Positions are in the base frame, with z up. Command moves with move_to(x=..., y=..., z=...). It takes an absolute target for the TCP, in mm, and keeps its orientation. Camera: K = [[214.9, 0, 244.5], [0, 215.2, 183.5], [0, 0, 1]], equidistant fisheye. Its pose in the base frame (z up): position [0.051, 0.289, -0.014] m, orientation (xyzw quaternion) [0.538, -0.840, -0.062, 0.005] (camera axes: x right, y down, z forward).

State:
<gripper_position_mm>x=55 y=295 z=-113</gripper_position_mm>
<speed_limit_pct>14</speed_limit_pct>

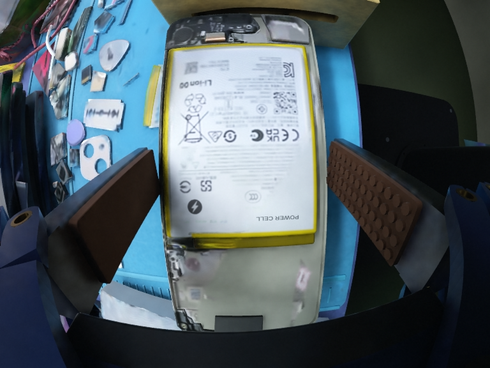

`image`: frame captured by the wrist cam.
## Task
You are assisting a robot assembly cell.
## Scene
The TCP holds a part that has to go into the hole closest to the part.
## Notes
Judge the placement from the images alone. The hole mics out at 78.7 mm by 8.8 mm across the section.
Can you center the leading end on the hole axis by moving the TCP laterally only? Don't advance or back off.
move_to(x=49, y=283, z=-112)
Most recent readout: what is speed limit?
14%
